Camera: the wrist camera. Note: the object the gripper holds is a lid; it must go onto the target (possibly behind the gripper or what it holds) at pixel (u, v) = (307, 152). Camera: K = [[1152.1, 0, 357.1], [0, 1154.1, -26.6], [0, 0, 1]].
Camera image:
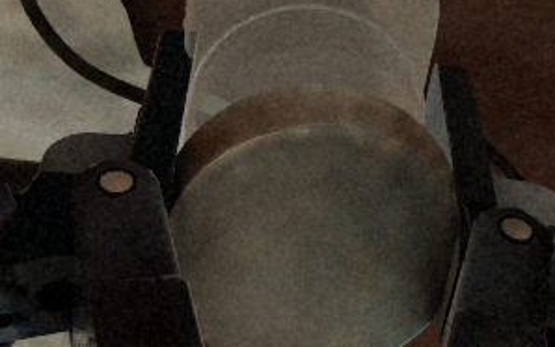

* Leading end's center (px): (309, 213)
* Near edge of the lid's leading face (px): (306, 81)
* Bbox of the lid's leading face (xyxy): [160, 82, 456, 331]
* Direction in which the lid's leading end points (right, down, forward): [-0.06, -0.40, 0.91]
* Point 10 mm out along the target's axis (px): (307, 189)
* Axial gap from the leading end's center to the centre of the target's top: 5 mm
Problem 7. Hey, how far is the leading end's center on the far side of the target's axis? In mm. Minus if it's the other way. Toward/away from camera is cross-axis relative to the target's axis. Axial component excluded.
+8
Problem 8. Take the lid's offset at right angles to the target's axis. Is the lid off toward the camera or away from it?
away
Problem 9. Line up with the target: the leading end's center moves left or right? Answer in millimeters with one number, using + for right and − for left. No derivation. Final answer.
0
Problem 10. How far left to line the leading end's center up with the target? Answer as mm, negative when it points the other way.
0
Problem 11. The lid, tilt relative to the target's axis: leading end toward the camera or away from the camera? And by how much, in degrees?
0°
